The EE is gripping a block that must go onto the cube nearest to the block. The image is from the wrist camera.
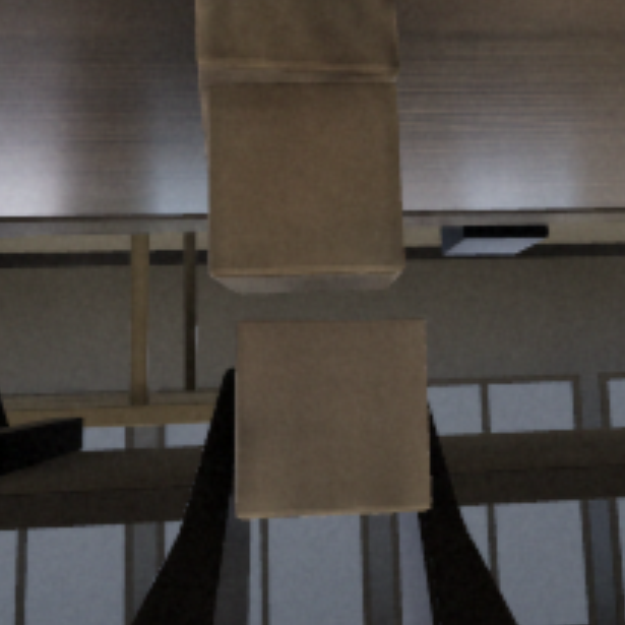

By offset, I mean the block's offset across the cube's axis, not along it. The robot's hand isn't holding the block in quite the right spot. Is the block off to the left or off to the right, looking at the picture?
It's off to the right.
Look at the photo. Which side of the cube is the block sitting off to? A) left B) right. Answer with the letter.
B
